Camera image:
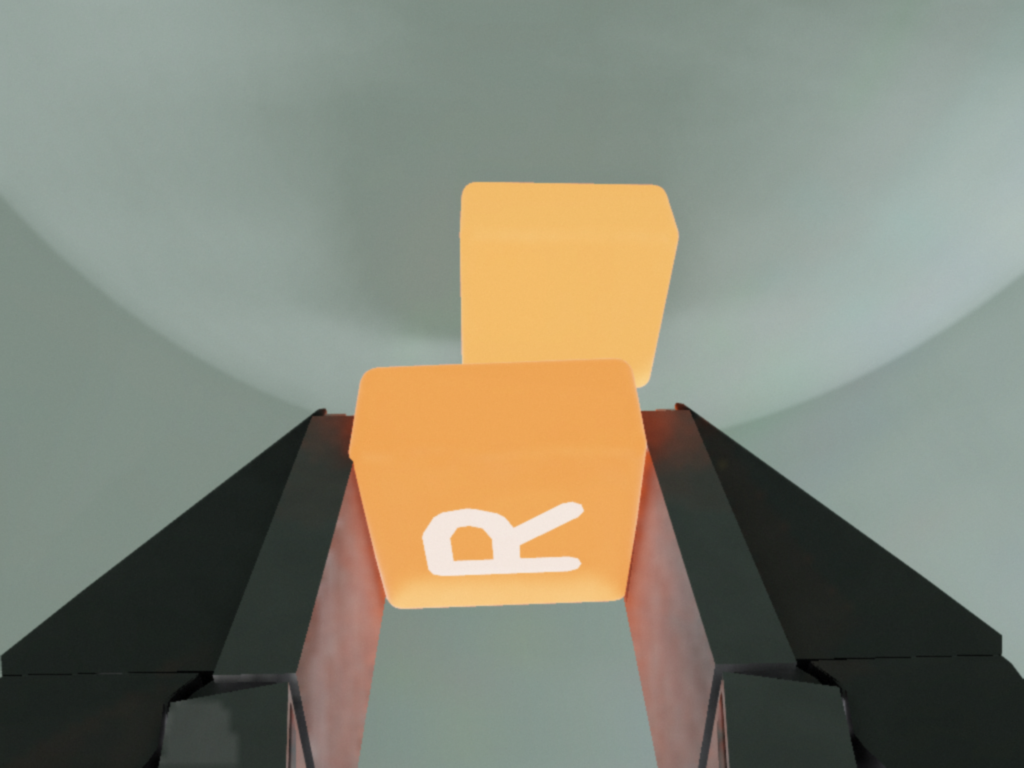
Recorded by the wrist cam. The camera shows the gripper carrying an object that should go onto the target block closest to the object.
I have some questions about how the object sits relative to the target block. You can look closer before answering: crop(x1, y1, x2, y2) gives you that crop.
crop(160, 80, 730, 650)
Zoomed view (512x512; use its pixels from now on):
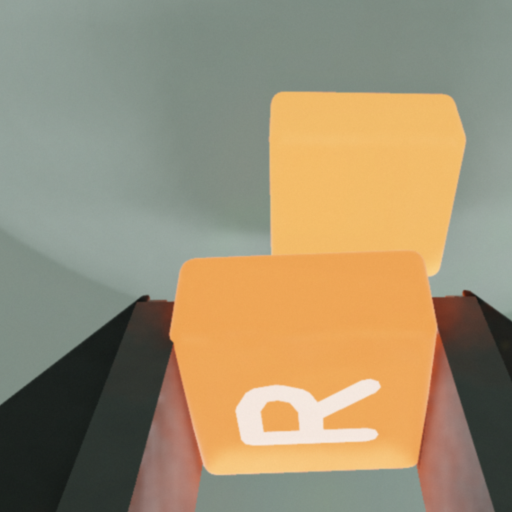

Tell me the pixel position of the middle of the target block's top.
[362, 214]

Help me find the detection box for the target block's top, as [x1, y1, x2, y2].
[270, 135, 468, 280]

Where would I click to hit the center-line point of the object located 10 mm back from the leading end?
[307, 385]

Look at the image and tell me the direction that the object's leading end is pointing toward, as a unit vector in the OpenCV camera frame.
[-0.02, -0.70, 0.72]

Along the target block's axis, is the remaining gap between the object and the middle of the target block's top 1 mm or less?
no

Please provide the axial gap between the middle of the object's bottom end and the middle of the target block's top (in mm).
25.9 mm

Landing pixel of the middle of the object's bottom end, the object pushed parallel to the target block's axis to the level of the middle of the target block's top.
[304, 213]

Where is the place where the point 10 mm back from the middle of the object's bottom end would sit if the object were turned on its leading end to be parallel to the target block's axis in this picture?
[307, 384]

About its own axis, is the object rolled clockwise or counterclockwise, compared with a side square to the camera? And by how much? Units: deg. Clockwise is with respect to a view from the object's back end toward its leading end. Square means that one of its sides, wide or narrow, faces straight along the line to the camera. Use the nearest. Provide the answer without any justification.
counterclockwise, 2 deg

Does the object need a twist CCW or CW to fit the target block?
It needs a 4° twist CW.

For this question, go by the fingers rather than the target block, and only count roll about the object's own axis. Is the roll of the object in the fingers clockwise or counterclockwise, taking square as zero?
counterclockwise

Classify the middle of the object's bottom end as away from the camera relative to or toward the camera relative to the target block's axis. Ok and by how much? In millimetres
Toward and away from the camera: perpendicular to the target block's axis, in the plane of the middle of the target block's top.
toward, 1.1 mm

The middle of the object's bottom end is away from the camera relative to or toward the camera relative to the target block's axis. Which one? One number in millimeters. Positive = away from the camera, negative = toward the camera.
-1.1
